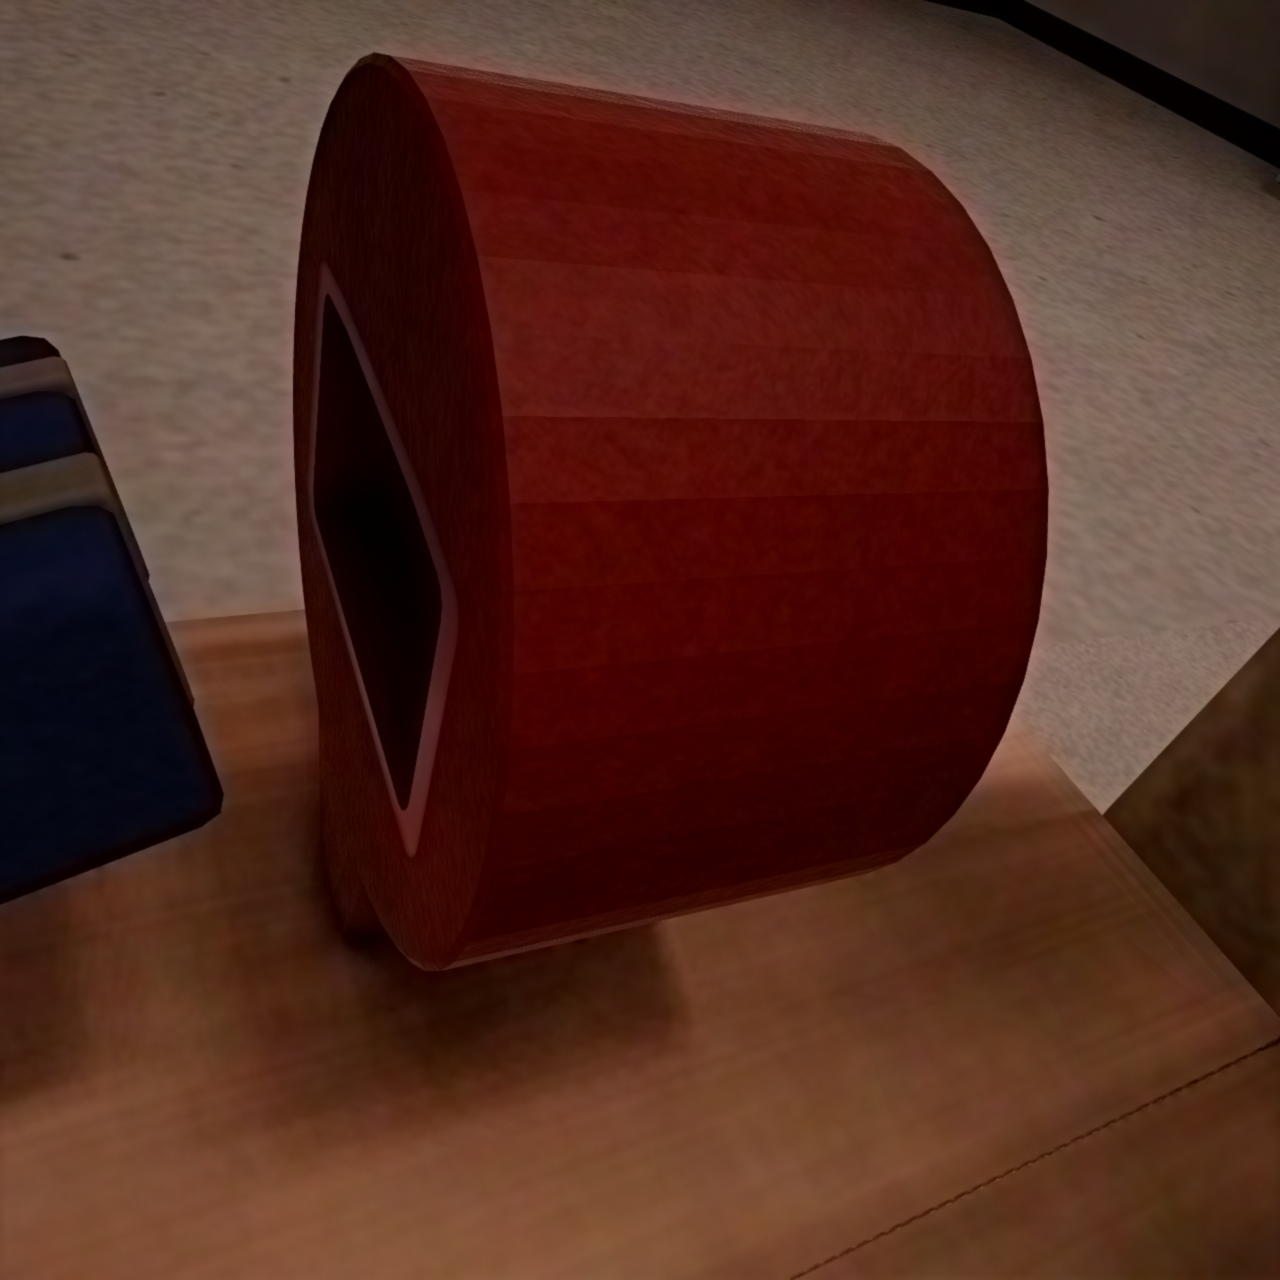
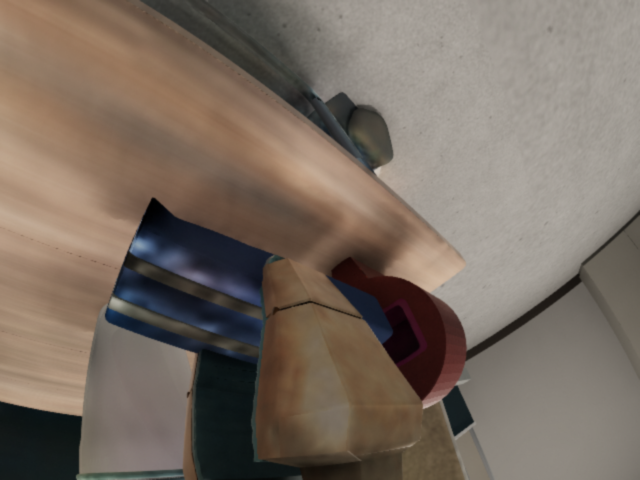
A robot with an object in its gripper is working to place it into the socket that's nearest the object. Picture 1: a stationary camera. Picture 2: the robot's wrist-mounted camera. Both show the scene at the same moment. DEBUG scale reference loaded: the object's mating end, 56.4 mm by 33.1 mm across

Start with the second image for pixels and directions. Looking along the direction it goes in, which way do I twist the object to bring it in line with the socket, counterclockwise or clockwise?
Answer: Twist it 9° clockwise.
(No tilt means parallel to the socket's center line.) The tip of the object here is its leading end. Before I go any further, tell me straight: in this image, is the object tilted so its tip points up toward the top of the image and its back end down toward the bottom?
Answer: No
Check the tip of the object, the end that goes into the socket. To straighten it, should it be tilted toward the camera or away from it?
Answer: Away from it
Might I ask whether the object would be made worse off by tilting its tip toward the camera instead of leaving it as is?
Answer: Yes
